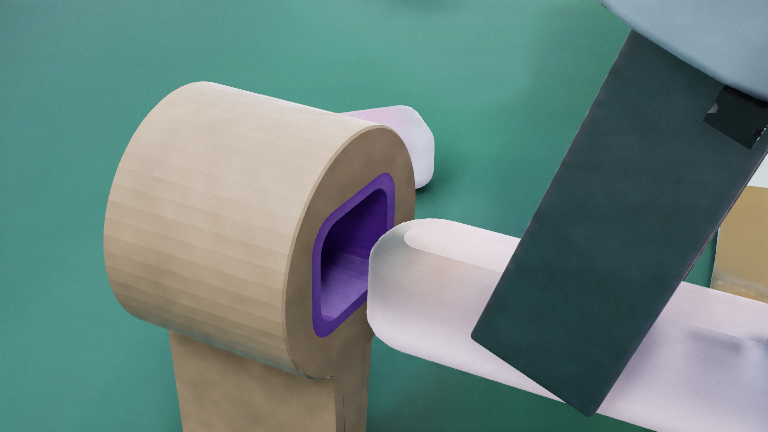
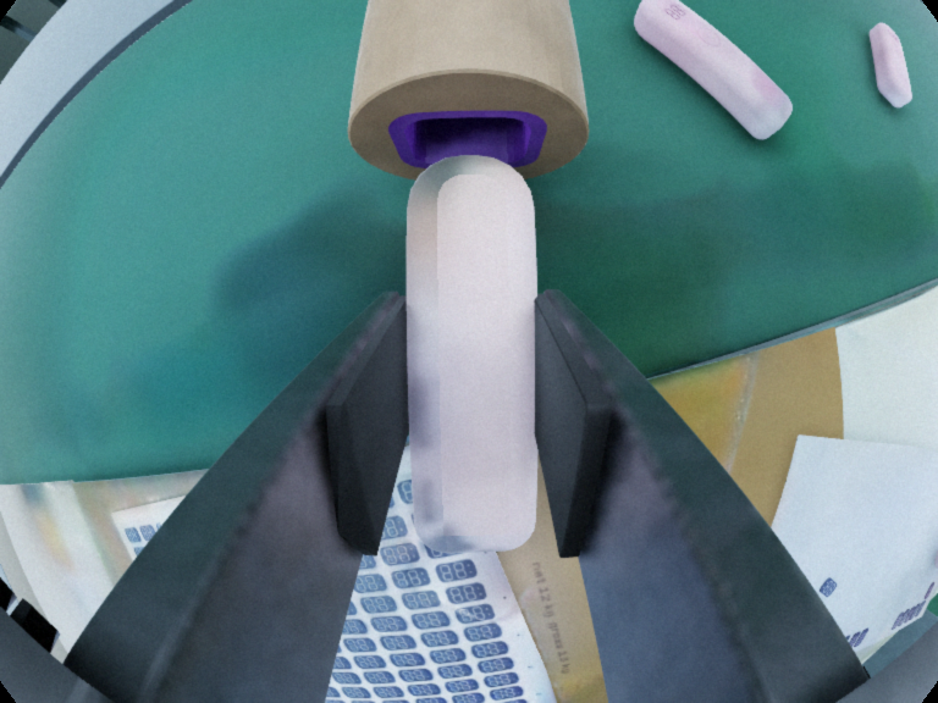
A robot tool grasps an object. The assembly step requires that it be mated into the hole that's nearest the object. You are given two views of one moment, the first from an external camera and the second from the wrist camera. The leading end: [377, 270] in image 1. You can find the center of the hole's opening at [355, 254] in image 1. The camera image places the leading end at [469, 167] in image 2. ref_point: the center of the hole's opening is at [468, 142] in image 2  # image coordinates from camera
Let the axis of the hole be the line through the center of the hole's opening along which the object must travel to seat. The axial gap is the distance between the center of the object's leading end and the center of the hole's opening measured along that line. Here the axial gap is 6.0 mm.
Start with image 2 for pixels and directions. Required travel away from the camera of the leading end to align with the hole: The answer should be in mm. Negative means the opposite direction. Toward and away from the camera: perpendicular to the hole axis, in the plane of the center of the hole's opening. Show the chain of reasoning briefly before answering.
Image 2: leading end at [469, 167], hole at [468, 142]
Image 1: leading end at [377, 270], hole at [355, 254]
Let g be the gap along the axis, d the offset away from image 2's camera, and s the offset to the right in image 2
s ≈ 0.1 mm
In image 2 it looks 6.6 mm out along the axis: 0.88 g + 0.47 d = 6.6
In image 1 it looks 2.3 mm across the axis (down is positive): 0.85 d - 0.53 s = 2.3
Solving: g = 6.0 mm, d = 2.8 mm
Final answer: -2.8
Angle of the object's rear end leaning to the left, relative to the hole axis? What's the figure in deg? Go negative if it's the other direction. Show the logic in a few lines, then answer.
Leading end at [469, 167]
50 mm back along its center line: [471, 362]
If it were straight, that would be at [469, 362]
The difference has a component of 2.5 px to the right
At about 4.12 px/mm, that's 2.5 / 4.12 = 0.6 mm
Its rear end leans asin(0.6 / 50) = 1° that way, so its leading end points to the left
Final answer: -1
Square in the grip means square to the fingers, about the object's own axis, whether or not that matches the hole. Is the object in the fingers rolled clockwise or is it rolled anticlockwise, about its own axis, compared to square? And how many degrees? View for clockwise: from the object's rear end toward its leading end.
4 degrees clockwise
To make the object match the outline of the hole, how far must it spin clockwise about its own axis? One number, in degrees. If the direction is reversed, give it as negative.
-4
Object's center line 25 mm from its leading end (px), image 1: [475, 299]
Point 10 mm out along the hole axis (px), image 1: [392, 265]
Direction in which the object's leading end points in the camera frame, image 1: [-0.88, -0.24, 0.41]
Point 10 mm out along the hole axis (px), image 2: [468, 177]
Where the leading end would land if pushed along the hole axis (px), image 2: [469, 147]
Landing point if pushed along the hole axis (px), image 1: [355, 264]
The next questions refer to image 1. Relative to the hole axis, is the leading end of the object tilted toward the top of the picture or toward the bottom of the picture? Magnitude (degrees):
1 degree down
